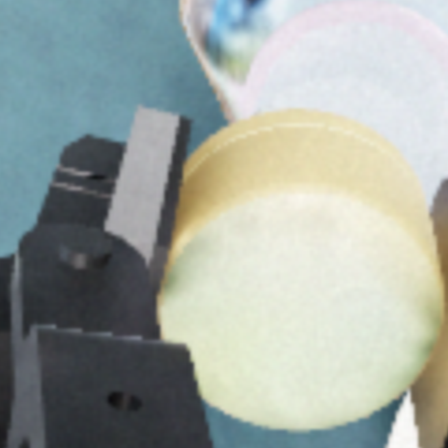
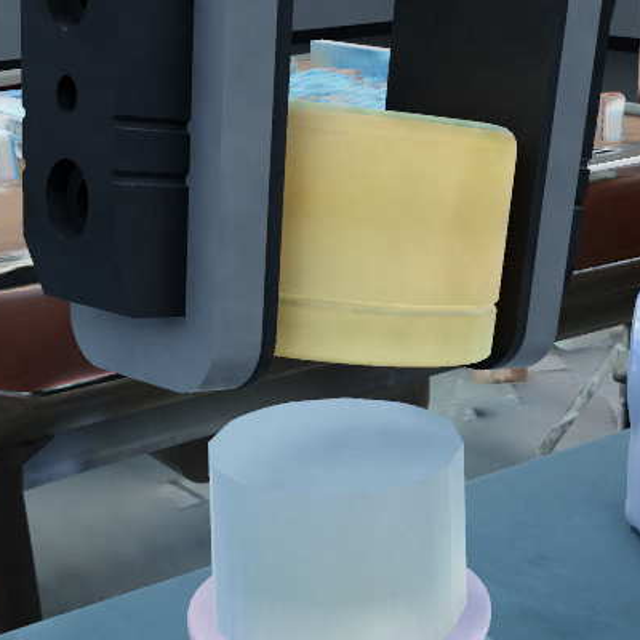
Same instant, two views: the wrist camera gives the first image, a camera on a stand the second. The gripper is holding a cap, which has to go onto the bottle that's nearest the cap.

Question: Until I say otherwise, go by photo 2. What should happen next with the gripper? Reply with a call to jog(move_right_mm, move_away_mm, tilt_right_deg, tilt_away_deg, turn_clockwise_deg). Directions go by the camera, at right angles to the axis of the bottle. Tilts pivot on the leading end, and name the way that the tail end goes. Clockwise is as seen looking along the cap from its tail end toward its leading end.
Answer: jog(0.2, 3.5, -8, -10, 0)
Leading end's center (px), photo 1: (296, 228)
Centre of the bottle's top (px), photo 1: (338, 174)
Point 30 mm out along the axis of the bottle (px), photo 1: (292, 285)
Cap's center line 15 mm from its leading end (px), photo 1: (299, 289)
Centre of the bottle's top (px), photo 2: (334, 442)
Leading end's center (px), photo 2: (328, 337)
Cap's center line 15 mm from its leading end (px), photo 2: (342, 178)
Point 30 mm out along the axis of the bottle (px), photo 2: (321, 145)
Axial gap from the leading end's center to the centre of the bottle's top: 12.5 mm
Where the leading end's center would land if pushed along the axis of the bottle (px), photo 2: (333, 455)
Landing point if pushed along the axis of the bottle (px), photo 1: (315, 186)
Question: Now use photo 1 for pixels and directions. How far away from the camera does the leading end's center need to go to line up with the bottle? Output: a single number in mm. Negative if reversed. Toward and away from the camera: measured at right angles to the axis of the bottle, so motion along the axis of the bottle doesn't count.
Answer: -2.8
